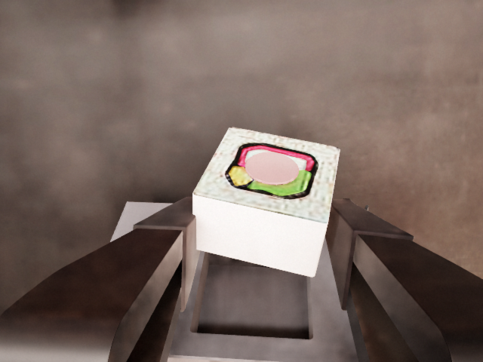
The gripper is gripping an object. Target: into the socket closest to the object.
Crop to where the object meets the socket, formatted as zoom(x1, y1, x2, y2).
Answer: zoom(100, 102, 360, 362)
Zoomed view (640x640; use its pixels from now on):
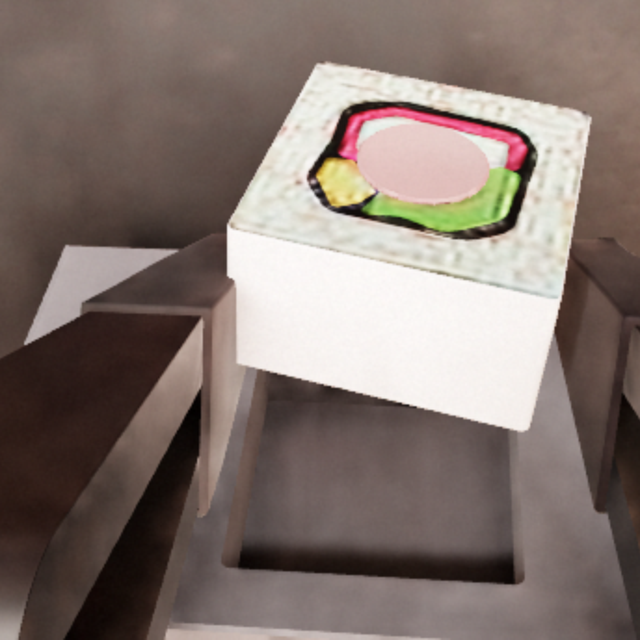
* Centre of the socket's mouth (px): (379, 451)
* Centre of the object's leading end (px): (406, 296)
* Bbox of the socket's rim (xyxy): [219, 344, 525, 585]
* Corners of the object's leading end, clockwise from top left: (311, 185), (562, 238), (527, 437), (224, 364)
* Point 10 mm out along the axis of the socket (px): (379, 404)
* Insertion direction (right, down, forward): [0.02, 0.78, 0.62]
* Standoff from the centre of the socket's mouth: 25.9 mm
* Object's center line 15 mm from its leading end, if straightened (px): (408, 207)
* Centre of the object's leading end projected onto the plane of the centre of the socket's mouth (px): (404, 427)

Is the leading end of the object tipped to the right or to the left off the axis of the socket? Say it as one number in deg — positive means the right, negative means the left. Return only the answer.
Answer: -4.8

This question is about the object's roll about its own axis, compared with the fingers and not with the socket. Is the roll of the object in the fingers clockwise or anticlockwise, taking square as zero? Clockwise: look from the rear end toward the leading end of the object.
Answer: Clockwise

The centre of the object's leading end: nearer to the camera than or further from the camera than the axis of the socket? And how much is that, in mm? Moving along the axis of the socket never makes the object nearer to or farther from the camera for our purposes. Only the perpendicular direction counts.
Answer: Further, 4.6 mm

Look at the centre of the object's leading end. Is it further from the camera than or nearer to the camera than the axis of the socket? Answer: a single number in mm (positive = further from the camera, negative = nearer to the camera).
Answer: 4.6

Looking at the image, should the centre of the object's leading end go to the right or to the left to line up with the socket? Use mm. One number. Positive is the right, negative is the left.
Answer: -3.4

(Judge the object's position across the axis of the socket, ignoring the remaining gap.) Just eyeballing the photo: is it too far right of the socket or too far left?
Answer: It's too far right.

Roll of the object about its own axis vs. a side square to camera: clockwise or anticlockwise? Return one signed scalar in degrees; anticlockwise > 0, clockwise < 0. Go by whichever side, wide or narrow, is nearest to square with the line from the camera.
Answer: -7.2

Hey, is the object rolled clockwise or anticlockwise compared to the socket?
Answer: Clockwise

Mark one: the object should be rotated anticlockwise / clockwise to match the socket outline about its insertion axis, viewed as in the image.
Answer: anticlockwise

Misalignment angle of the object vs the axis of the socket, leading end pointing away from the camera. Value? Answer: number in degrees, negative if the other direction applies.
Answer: -0.6
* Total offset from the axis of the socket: 5.7 mm
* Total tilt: 4.8 deg
